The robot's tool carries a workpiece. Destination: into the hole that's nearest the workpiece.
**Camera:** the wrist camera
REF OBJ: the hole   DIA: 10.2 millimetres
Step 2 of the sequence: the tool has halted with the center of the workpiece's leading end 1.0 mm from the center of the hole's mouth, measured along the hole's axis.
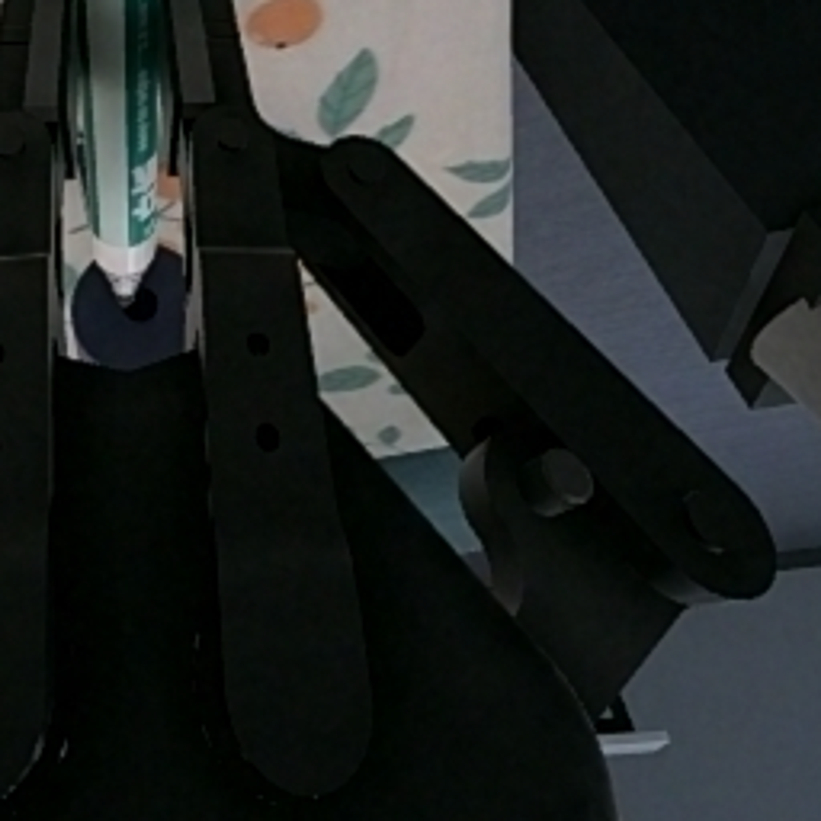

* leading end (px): [125, 302]
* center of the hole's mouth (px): [140, 304]
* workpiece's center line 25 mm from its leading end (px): [124, 248]
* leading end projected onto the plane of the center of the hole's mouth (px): [125, 303]
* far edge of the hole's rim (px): [139, 286]
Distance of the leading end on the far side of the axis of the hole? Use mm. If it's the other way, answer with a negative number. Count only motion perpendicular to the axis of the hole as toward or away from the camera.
+0.4
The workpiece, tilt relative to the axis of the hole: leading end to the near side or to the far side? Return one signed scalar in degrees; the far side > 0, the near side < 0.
-4
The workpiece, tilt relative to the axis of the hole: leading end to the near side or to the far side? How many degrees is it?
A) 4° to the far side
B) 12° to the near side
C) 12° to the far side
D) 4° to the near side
D
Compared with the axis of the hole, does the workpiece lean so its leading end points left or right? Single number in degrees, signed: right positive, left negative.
-1
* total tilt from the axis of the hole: 4°
